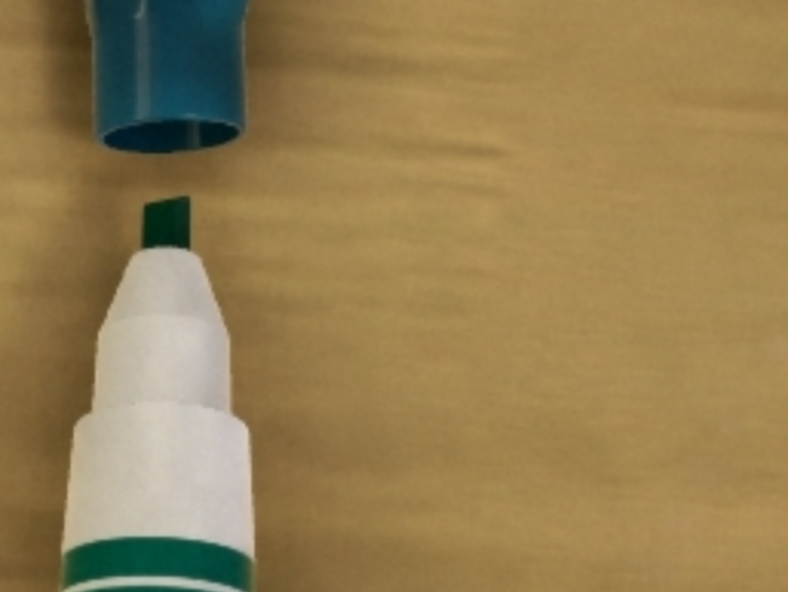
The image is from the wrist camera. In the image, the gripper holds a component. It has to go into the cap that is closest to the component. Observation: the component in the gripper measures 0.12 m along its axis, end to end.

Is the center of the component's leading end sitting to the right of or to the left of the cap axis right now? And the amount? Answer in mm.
0.1 mm left
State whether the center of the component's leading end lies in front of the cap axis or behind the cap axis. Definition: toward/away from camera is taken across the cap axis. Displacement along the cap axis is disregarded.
In front
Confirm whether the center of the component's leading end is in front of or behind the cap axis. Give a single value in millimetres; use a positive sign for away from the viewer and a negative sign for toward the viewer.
-2.7
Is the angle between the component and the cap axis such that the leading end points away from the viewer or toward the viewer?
Away
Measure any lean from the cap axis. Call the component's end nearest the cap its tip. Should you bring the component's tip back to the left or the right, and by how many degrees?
The left, 3°
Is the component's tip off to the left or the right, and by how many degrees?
The right, 3°
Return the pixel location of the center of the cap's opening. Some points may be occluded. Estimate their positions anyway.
(170, 136)
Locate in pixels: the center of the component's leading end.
(171, 191)
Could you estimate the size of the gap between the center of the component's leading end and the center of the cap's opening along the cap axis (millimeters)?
5.9
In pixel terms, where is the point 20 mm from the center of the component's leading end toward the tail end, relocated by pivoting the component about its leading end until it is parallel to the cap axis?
(177, 401)
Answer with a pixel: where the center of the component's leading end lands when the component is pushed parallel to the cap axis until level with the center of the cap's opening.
(169, 130)
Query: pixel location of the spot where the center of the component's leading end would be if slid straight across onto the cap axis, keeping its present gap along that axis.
(172, 197)
